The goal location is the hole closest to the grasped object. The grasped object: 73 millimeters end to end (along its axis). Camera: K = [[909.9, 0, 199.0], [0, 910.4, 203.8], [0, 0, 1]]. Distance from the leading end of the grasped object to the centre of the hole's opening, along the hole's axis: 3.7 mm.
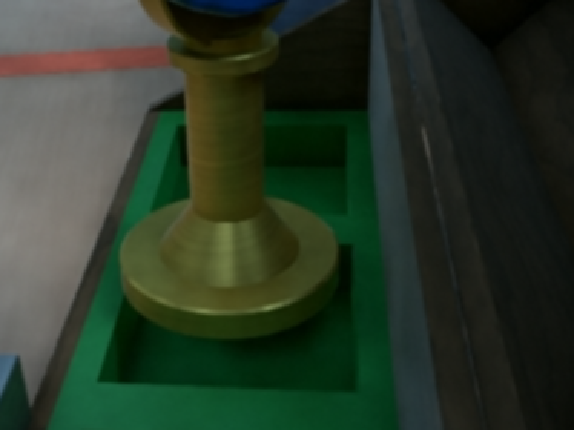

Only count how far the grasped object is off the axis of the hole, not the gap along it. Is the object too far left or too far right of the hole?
left

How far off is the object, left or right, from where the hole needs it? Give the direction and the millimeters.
1.0 mm left

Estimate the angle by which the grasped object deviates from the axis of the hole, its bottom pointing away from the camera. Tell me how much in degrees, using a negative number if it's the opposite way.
-1

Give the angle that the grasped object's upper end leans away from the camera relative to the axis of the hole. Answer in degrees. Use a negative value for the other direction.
1

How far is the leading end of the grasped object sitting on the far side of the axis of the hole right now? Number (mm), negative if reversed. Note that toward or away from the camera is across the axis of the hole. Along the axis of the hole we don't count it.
5.4

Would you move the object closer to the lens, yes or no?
Yes
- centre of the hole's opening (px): (236,306)
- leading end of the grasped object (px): (229,273)
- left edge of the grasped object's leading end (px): (122,276)
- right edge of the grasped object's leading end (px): (337,269)
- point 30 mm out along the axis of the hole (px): (230,161)
